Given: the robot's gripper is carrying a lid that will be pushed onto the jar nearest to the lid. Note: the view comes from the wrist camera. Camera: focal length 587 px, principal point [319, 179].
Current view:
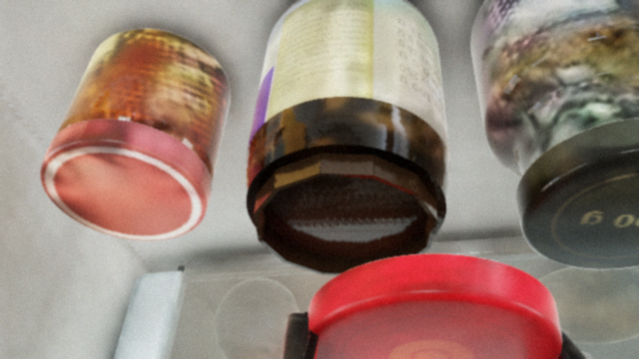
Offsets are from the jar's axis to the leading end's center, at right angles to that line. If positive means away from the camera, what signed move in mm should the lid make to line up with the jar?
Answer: +6 mm
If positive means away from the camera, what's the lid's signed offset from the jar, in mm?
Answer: -6 mm
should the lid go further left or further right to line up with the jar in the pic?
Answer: further left
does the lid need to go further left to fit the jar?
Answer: yes
